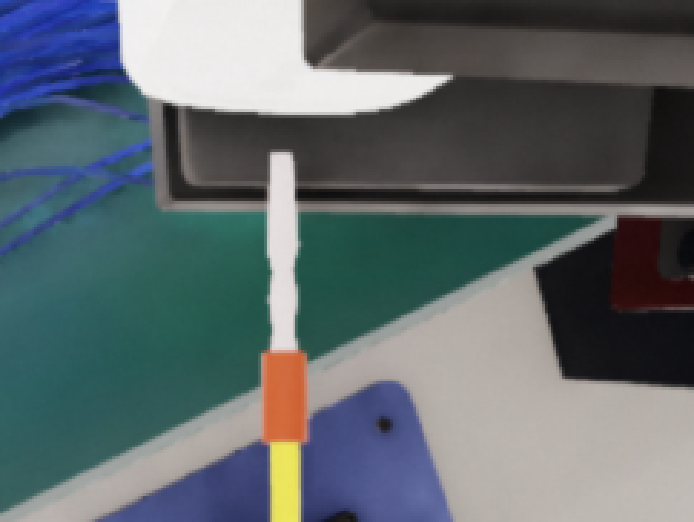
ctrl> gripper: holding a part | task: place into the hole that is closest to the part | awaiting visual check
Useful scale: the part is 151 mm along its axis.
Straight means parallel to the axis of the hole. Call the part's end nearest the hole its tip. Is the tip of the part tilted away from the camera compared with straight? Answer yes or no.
yes

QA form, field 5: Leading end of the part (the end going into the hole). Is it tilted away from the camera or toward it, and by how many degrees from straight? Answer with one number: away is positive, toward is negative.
9°

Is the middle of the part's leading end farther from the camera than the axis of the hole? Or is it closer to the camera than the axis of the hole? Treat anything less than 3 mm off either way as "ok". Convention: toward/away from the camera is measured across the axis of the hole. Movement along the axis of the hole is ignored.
ok
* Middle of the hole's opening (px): [281, 90]
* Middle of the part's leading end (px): [281, 156]
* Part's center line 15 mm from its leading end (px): [284, 401]
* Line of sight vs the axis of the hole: 78°

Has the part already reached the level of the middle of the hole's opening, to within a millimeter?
No
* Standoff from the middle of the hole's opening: 0.35 cm
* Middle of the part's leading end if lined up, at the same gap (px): [282, 154]
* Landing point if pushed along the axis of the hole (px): [280, 92]
